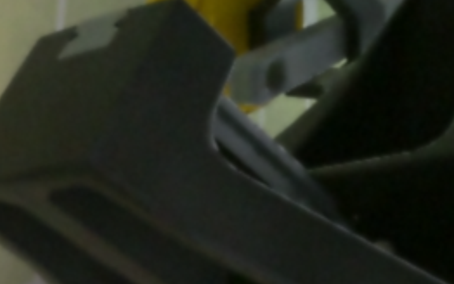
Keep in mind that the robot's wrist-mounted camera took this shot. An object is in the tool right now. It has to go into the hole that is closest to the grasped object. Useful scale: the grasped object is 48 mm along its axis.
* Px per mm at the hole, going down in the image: 5.0
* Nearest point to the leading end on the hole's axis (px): (318, 80)
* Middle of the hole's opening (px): (276, 76)
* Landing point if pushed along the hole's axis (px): (283, 84)
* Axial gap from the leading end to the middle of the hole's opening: 10.0 mm
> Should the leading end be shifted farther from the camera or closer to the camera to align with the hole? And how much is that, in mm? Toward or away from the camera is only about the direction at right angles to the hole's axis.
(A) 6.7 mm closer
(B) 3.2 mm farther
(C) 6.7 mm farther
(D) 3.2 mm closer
D
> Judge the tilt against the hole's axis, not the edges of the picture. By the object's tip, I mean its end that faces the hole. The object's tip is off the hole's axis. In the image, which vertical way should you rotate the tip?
Up
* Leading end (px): (325, 88)
